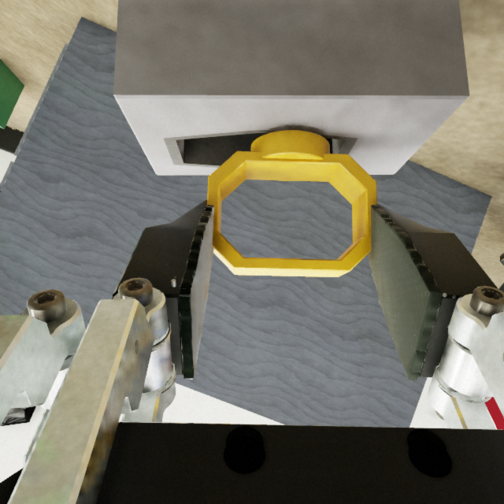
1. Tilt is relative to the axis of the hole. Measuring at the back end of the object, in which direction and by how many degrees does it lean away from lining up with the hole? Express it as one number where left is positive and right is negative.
+1.9°
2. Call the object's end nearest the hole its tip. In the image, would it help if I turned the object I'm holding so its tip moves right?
No
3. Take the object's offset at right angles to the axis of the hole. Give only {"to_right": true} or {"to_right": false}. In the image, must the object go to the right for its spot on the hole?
{"to_right": false}
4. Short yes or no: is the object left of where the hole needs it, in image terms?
No
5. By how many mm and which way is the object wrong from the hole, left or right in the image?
9.5 mm right
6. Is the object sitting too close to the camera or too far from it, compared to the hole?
Too close
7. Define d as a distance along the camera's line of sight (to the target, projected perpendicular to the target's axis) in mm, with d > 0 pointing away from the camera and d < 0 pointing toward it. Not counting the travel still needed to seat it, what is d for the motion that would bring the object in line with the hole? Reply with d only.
6.6
